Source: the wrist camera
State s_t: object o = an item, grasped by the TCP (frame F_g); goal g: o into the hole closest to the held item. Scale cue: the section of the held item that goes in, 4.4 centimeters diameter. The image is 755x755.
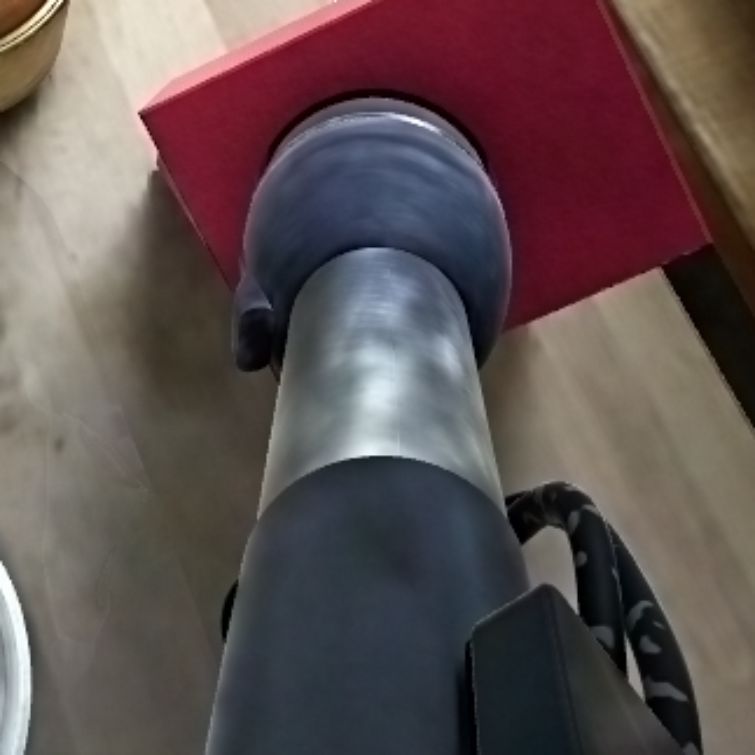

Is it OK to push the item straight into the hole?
Not yet. Tilt the item's rear end 2° nearer to the camera, pivoting on its leading end. Move the item 3.5 mm further from the camera. Then push it straight in.
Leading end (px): (376, 208)
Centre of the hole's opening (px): (376, 210)
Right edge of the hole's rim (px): (501, 215)
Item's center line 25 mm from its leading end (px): (376, 266)
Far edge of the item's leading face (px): (373, 317)
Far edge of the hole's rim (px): (372, 328)
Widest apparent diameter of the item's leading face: 234 px
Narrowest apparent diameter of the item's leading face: 218 px
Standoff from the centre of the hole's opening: 9.5 mm
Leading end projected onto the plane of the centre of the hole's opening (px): (376, 192)
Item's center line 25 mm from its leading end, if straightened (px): (374, 260)
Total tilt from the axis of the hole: 3°
